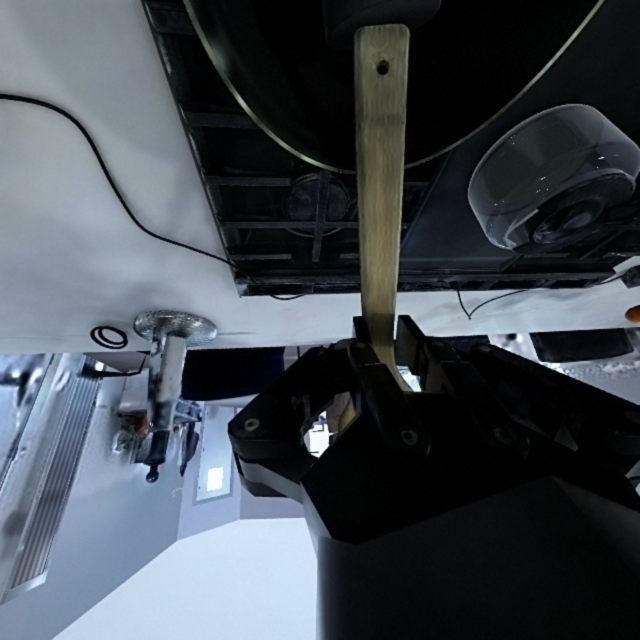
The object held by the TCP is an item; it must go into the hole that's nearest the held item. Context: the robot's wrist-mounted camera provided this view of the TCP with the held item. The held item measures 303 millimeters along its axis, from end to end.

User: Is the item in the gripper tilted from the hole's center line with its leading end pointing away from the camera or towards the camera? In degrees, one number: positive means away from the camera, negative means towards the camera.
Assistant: 21
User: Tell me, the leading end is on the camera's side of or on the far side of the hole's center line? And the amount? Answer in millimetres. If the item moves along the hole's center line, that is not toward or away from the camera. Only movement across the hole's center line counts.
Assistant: 12.1 mm to the camera's side
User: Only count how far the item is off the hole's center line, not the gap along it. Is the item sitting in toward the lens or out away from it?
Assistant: in
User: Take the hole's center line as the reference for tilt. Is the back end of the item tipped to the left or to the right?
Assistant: left
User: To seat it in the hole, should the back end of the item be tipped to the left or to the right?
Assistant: right
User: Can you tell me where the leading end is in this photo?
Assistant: (380, 28)
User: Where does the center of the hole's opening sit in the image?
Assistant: (380, 27)
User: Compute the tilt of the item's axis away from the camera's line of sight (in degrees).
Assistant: 55
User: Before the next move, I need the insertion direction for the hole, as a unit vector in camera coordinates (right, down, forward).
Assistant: [-0.17, -0.83, -0.53]
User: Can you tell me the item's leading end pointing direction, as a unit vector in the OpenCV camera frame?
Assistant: [-0.06, -0.98, -0.21]
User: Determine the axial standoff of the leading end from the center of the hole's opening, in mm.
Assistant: 3.4
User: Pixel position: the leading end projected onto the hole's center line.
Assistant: (380, 36)
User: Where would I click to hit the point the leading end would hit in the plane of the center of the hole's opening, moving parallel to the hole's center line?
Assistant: (380, 18)
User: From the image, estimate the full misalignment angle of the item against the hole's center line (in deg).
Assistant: 21
